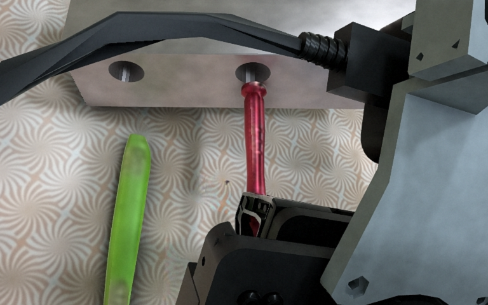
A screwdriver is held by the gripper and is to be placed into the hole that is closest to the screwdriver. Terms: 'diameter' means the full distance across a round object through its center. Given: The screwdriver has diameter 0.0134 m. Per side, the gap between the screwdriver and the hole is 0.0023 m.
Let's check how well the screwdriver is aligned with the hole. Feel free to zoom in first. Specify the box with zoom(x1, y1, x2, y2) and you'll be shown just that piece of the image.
zoom(180, 40, 320, 180)
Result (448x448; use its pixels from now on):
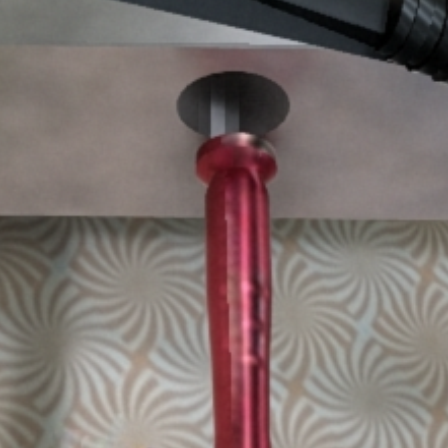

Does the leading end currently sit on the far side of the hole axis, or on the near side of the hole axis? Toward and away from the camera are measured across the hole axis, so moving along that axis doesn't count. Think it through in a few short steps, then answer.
Leading end at x=235, y=152, hole at x=233, y=106
Gap along the axis ≈ 0.8 mm
Pushed straight in, it lands at x=235, y=148
Its miss has a component of 41.7 px to the far side
Scale that way ≈ 3.65 px/mm
Offset = 41.7 / 3.65 = 11.4 mm
Final answer: far side

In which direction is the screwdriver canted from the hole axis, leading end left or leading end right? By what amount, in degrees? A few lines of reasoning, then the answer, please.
Leading end at x=235, y=152
50 mm back along its center line: x=241, y=424
If it were straight, that would be at x=237, y=427
The difference has a component of 4.6 px right
At about 6.64 px/mm, that's 4.6 / 6.64 = 0.7 mm
Its rear end leans asin(0.7 / 50) = 1° that way, so its leading end points left
Final answer: left, 1°

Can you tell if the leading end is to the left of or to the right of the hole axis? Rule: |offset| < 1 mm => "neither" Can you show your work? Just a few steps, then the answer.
Leading end at x=235, y=152, hole at x=233, y=106
Gap along the axis ≈ 0.8 mm
Pushed straight in, it lands at x=235, y=148
Its miss has a component of 2.6 px right
Scale that way ≈ 6.14 px/mm
Offset = 2.6 / 6.14 = 0.4 mm
Final answer: neither
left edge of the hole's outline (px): x=176, y=107
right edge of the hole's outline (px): x=290, y=106
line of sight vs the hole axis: 53°
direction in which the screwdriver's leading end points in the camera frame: [-0.01, -0.88, 0.48]
